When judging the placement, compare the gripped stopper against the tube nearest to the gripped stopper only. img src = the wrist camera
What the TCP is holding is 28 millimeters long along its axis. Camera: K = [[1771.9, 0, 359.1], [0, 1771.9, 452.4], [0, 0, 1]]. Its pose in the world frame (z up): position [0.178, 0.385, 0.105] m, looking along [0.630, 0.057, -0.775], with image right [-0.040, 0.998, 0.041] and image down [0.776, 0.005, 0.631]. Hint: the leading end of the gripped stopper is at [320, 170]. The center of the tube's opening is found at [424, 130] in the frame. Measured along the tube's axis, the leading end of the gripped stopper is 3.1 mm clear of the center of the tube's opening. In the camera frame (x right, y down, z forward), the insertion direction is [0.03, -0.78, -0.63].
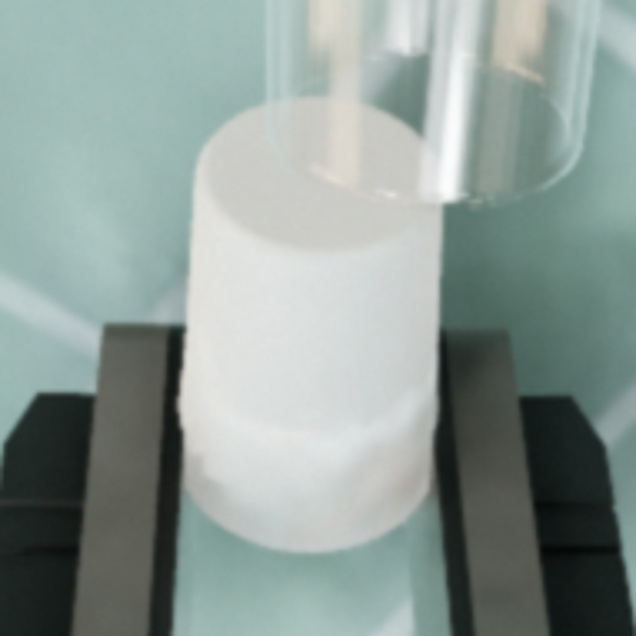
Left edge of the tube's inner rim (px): [279, 124]
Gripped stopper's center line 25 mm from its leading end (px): [307, 425]
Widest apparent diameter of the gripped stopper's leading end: 250 px
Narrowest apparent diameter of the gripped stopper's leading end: 167 px
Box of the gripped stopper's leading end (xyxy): [194, 90, 444, 258]
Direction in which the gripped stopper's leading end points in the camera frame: [0.05, -0.64, -0.77]
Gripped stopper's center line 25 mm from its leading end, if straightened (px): [314, 472]
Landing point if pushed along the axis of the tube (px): [320, 127]

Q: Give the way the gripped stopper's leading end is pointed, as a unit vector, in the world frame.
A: [-0.98, 0.01, 0.20]

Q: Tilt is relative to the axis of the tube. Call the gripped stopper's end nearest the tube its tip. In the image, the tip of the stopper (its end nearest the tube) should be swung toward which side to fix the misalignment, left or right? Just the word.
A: left

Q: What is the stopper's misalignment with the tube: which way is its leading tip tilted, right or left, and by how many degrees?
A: Right, 2 degrees

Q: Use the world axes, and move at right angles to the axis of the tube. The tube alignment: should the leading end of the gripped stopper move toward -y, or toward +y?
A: +y

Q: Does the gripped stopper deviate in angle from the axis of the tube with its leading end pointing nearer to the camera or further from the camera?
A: Nearer

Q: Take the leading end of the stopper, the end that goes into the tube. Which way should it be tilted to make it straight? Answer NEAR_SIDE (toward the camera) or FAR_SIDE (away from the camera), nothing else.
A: FAR_SIDE

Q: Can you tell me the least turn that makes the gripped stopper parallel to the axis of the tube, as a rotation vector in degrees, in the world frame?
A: [0, -11, 1]
